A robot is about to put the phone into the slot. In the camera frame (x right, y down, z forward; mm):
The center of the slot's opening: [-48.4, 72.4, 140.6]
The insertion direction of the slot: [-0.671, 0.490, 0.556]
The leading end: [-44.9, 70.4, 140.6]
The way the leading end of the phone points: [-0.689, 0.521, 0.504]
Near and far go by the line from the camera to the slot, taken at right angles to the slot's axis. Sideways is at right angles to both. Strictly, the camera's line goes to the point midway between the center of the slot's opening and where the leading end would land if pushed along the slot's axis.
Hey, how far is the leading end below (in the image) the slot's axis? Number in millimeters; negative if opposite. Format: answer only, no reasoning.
0
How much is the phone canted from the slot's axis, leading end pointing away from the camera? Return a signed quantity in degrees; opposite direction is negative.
-3
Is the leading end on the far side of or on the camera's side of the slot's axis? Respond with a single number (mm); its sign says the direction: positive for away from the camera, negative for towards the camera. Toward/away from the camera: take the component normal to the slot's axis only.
2
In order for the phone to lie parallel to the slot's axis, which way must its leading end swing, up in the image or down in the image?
up
